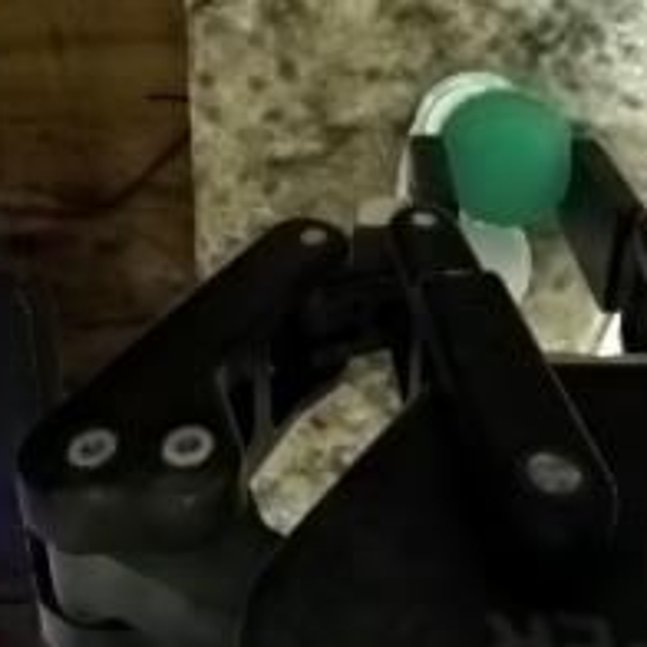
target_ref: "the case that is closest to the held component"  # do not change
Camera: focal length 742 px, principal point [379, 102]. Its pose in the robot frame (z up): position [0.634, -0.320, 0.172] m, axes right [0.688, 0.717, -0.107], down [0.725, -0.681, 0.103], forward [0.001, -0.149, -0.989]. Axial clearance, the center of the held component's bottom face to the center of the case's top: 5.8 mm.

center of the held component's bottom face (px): [501, 154]
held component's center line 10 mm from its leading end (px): [506, 167]
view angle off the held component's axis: 17°
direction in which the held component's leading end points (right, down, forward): [0.04, -0.21, 0.98]
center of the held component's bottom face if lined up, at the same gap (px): [476, 139]
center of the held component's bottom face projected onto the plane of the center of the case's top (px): [499, 150]
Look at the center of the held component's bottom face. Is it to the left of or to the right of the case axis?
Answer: right
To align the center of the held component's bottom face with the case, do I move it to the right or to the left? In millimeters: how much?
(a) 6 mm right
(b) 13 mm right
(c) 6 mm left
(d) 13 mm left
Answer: c
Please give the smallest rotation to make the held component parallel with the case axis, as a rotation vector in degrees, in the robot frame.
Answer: [-1, -7, 0]
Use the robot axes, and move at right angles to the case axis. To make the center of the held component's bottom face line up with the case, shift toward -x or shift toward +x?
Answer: -x
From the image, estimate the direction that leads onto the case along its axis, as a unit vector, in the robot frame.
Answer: [0.00, 0.00, -1.00]
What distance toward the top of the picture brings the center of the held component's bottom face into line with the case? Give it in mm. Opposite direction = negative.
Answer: +3
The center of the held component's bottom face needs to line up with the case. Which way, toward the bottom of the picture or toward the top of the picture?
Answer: up
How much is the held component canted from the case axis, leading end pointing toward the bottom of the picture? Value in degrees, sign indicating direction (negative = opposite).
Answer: -6
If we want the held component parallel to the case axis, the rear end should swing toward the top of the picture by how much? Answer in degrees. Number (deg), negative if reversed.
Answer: +6
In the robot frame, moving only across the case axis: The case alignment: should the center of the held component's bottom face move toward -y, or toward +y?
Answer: -y
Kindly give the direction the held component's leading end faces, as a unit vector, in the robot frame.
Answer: [-0.12, 0.02, -0.99]
